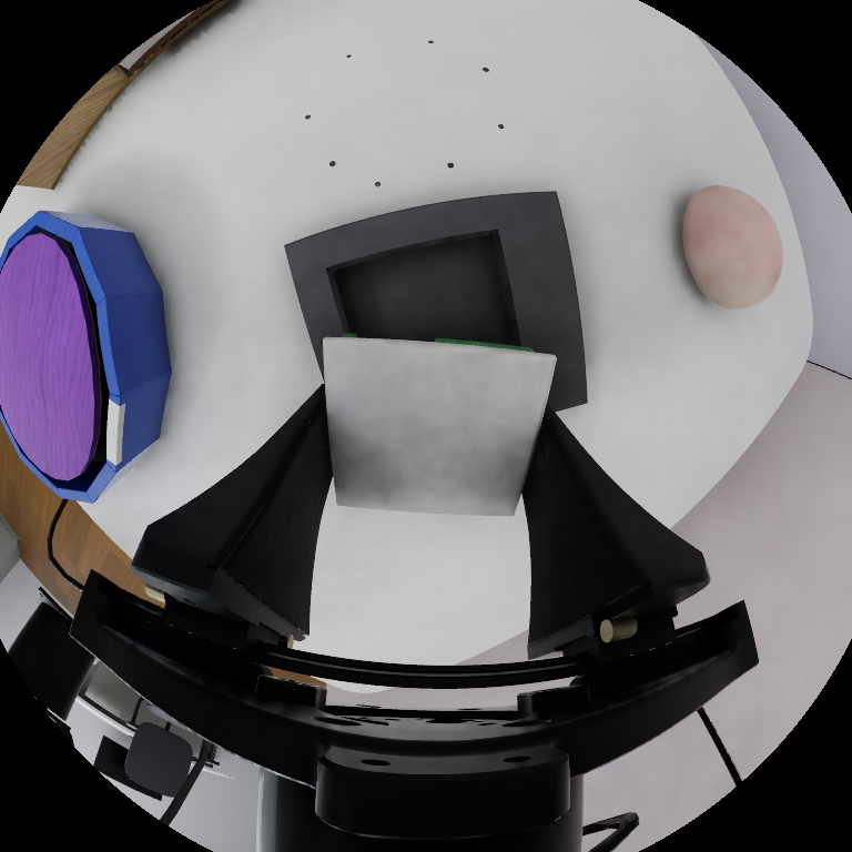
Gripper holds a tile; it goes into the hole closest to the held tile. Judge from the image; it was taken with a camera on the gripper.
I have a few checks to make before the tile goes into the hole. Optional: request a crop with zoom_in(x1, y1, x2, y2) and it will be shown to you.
zoom_in(200, 150, 650, 600)
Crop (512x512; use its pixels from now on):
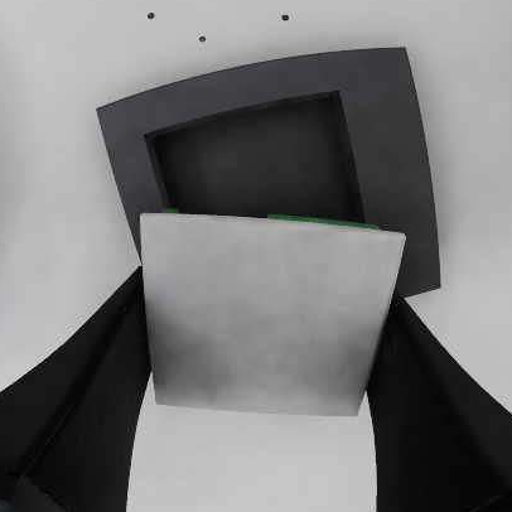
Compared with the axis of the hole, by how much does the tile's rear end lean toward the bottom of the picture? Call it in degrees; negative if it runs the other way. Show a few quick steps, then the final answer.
Leading end at [265, 291]
20 mm back along its center line: [265, 327]
If it were straight, that would be at [274, 319]
The difference has a component of 8.9 px toward the bottom of the picture
At about 3.79 px/mm, that's 8.9 / 3.79 = 2.3 mm
Its rear end leans asin(2.3 / 20) = 7° that way, so its leading end points toward the top of the picture
So: 7
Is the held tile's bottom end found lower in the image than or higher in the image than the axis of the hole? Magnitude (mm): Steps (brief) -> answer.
Leading end at [265, 291], hole at [261, 184]
Gap along the axis ≈ 8.7 mm
Pushed straight in, it lands at [262, 282]
Its miss has a component of 99.4 px toward the bottom of the picture
Scale that way ≈ 3.26 px/mm
Offset = 99.4 / 3.26 = 30.5 mm
So: lower, 30.5 mm
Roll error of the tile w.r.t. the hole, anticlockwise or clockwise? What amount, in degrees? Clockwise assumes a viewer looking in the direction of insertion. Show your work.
Across its leading end, its midline runs from [166, 285] to [361, 299]
Matched to the hole, that would run from [172, 311] to [363, 272]
So it's rolled about 17° clockwise
So: clockwise, 17°
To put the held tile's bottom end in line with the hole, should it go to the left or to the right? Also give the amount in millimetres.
left, 0.3 mm
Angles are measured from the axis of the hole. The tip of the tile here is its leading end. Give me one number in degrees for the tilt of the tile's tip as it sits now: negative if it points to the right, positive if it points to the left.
-6°
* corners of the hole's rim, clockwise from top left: [143, 134], [339, 90], [367, 237], [186, 283]
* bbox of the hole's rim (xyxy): [143, 90, 367, 283]
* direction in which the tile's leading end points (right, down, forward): [0.02, -0.49, 0.87]
